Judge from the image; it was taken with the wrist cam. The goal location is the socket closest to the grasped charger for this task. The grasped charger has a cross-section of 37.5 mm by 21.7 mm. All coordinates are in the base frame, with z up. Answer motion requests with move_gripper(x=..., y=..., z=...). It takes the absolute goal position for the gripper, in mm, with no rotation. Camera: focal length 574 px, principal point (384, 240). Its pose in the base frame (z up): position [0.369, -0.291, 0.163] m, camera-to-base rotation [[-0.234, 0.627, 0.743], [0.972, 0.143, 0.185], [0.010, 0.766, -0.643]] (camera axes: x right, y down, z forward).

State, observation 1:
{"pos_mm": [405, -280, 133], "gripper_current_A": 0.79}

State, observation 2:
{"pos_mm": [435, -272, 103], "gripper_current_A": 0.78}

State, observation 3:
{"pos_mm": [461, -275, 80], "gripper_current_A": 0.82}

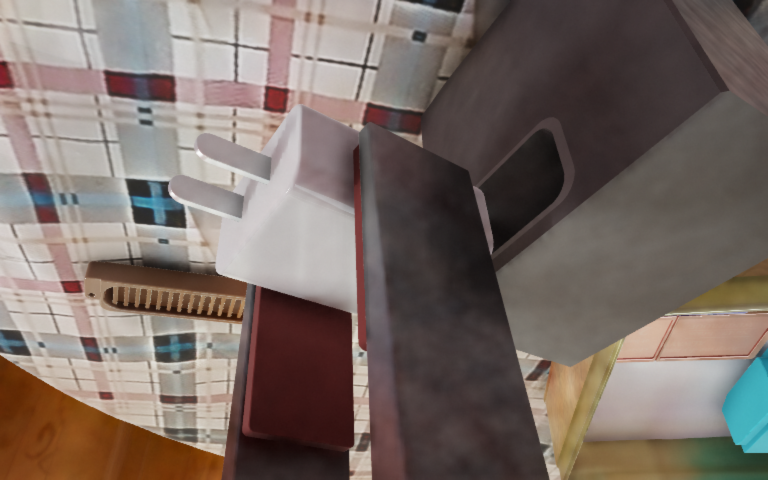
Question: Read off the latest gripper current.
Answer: 0.82 A

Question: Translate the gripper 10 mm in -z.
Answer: move_gripper(x=461, y=-275, z=70)

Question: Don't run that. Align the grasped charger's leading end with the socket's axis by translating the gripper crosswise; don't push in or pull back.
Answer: move_gripper(x=449, y=-271, z=67)
